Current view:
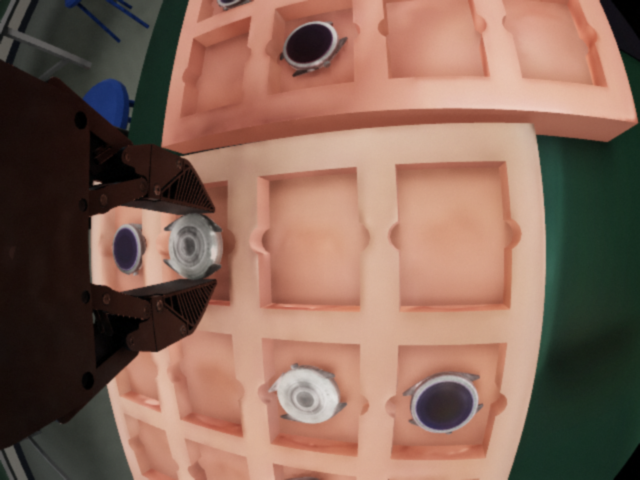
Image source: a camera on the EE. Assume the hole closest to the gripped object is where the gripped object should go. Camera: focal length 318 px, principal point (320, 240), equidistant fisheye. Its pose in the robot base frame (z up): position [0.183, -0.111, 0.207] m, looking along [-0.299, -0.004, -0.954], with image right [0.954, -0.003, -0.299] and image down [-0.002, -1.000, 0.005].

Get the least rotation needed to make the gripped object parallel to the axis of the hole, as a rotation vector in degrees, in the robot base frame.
[0, 0, 0]
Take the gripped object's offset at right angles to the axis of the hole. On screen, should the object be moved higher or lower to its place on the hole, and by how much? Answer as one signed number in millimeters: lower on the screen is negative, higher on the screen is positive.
+1.5 mm
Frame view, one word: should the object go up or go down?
up
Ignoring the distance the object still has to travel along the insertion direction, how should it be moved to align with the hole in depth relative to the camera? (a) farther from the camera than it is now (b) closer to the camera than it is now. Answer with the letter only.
a
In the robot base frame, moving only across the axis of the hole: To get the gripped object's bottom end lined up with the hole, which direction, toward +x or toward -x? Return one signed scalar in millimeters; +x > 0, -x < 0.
-8.0
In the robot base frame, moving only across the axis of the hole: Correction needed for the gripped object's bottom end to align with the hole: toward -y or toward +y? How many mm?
1.3 mm +y
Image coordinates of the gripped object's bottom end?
(198, 246)
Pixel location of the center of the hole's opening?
(192, 244)
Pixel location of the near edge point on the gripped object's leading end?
(224, 245)
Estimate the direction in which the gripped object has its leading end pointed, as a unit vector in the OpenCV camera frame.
[0.30, 0.00, 0.95]
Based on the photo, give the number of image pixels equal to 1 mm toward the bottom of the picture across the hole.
1.5
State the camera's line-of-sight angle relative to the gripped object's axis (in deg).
39
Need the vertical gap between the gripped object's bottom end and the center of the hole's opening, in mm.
3.0
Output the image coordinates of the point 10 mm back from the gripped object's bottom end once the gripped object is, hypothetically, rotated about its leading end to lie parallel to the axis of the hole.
(188, 246)
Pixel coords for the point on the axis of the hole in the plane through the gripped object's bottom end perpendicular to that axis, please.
(189, 244)
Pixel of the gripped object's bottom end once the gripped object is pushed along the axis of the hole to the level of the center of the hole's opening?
(201, 246)
